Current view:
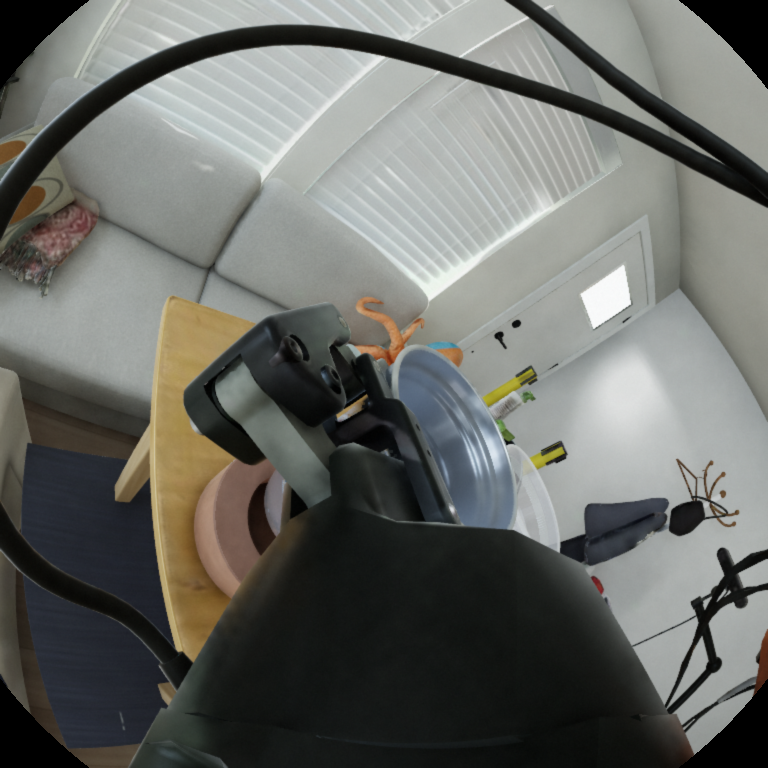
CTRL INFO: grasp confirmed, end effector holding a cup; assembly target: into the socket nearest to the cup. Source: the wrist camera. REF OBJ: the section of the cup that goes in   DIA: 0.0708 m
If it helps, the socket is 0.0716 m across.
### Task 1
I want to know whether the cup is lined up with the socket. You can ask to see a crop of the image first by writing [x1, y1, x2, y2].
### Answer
[150, 340, 490, 680]
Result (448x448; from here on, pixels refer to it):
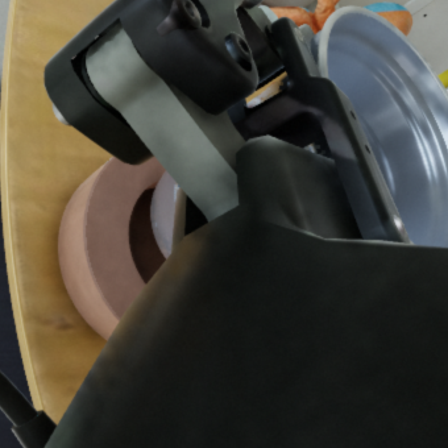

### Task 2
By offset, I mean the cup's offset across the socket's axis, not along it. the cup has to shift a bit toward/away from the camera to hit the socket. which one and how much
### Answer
toward, 9 mm

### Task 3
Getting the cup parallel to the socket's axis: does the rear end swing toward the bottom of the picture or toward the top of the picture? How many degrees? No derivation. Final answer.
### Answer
1.1° up

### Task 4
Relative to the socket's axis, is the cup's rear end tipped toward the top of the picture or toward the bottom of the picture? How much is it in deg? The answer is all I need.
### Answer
1.1° down

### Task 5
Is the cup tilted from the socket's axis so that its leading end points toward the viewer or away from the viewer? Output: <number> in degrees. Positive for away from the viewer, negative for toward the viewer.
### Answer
1.3

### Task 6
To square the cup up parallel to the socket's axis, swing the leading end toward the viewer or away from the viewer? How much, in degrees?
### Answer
1.3° toward

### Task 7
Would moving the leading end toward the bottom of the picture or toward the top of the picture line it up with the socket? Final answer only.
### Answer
down

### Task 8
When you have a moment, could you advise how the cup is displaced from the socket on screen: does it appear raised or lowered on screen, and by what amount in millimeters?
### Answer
Raised, 7 mm
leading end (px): (207, 222)
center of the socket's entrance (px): (193, 243)
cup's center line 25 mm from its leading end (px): (237, 210)
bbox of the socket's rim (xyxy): [128, 176, 249, 314]
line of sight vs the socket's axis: 36.2°
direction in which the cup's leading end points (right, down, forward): [-0.72, 0.48, 0.51]
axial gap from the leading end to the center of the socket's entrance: 5 mm
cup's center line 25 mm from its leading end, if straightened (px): (237, 209)
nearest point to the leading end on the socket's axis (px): (199, 241)
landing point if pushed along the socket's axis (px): (201, 225)
